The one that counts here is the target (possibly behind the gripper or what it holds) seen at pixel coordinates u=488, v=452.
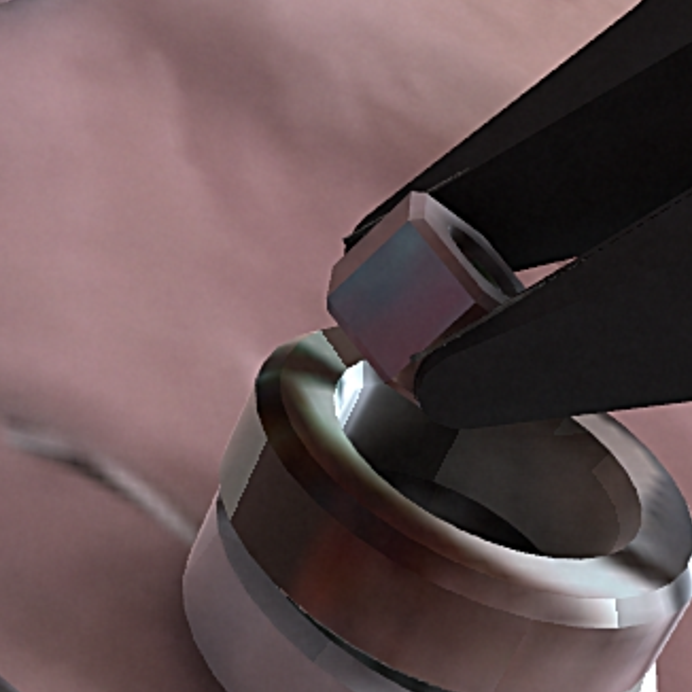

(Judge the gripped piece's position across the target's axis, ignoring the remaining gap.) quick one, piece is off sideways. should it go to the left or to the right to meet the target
to the right
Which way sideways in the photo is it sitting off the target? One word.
left
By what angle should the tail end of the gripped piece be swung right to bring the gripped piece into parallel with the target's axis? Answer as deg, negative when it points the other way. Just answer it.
-20
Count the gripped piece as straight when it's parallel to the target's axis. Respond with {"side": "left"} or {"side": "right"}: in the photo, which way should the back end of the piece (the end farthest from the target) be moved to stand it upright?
{"side": "left"}
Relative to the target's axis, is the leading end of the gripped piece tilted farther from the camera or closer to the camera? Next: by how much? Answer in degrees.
Closer, 12°
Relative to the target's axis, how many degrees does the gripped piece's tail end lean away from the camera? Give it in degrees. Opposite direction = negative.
+12
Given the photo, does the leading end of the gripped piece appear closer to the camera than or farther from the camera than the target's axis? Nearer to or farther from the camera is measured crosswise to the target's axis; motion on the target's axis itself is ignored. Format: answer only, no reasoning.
Closer
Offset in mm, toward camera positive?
5 mm
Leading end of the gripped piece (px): (387, 351)
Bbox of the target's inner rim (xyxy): [338, 356, 637, 558]
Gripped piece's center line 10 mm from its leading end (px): (483, 262)
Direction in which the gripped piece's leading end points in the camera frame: [-0.68, 0.65, 0.34]
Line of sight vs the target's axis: 62°
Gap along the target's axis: 6 mm
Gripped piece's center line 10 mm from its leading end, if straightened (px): (439, 242)
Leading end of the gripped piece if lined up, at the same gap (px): (522, 387)
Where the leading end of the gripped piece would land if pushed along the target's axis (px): (355, 418)
